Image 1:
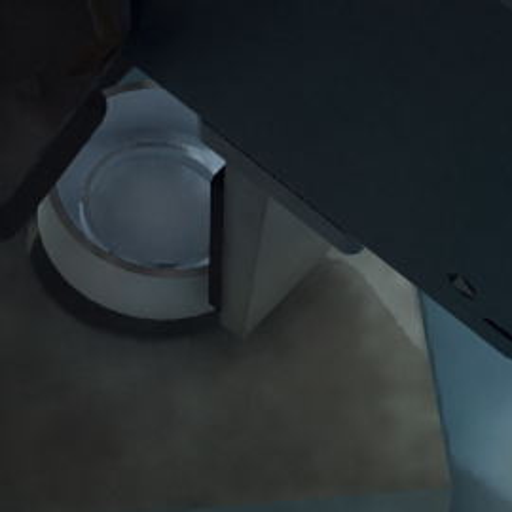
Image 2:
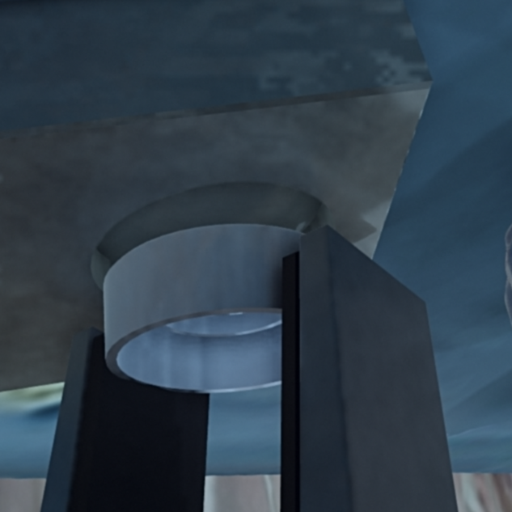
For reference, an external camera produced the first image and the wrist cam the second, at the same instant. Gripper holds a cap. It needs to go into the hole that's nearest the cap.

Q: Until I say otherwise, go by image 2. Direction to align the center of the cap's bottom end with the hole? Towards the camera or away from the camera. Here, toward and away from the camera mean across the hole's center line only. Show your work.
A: Image 2: leading end at [223, 276], hole at [215, 255]
Image 1: leading end at [154, 223], hole at [150, 241]
Let g be the gap along the axis, d the offset away from image 2's camera, and s the offset to the right in image 2
s ≈ 0.5 mm
In image 2 it looks 3.3 mm out along the axis: 0.87 g + 0.5 d = 3.3
In image 1 it looks 0.5 mm across the axis (right is positive): 0.97 d - 0.25 s = 0.5
Solving: g = 3.4 mm, d = 0.6 mm
So: towards
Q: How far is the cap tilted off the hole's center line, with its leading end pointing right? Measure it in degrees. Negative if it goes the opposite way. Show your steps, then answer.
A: Leading end at [223, 276]
10 mm back along its center line: [228, 341]
If it were straight, that would be at [236, 338]
The difference has a component of 7.9 px left
At about 7.18 px/mm, that's 7.9 / 7.18 = 1.1 mm
Its back end leans asin(1.1 / 10) = 6° that way, so its leading end points right
So: 6
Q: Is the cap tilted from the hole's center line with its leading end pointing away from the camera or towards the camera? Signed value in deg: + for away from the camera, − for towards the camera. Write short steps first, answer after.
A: Leading end at [223, 276]
10 mm back along its center line: [228, 341]
If it were straight, that would be at [236, 338]
The difference has a component of 2.2 px away from the camera
At about 2.99 px/mm, that's 2.2 / 2.99 = 0.7 mm
Its back end leans asin(0.7 / 10) = 4° that way, so its leading end points towards the camera
So: -4
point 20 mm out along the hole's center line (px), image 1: [153, 155]
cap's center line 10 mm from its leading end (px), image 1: [162, 185]
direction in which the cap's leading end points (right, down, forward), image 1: [-0.20, 0.52, 0.83]
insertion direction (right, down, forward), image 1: [-0.10, 0.60, 0.79]
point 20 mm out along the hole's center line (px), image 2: [241, 380]
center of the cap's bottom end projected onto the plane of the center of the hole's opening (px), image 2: [219, 256]
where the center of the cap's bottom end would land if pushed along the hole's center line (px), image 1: [153, 238]
